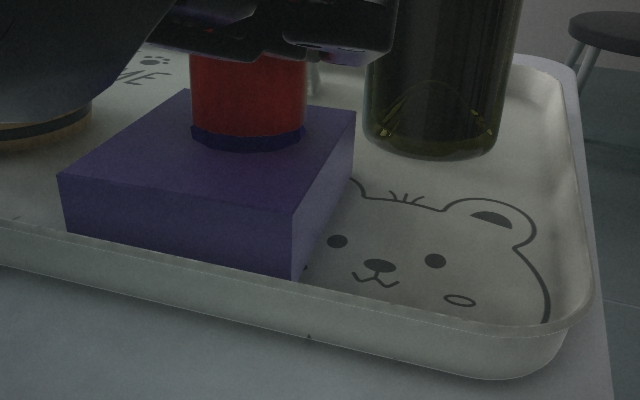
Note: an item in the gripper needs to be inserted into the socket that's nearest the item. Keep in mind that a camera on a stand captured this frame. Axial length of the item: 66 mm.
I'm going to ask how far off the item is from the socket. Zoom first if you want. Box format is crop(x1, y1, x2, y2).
crop(140, 10, 350, 220)
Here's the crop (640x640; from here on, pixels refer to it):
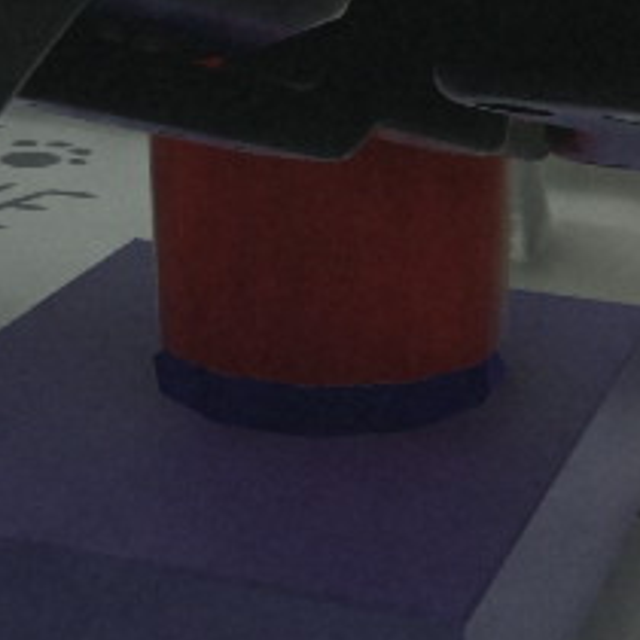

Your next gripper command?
Swing the item's tail end 4.6° towards the camera, pivoting on its leading end. Move the item 1.9 mm towards the camera. Then push it straight in.
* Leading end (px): (332, 331)
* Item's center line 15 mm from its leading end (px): (331, 217)
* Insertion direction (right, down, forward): [-0.04, 0.87, 0.49]
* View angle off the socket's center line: 67.3°
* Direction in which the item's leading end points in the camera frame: [-0.04, 0.91, 0.42]
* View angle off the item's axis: 72.9°
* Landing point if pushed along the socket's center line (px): (332, 357)
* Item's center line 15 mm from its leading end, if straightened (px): (330, 219)
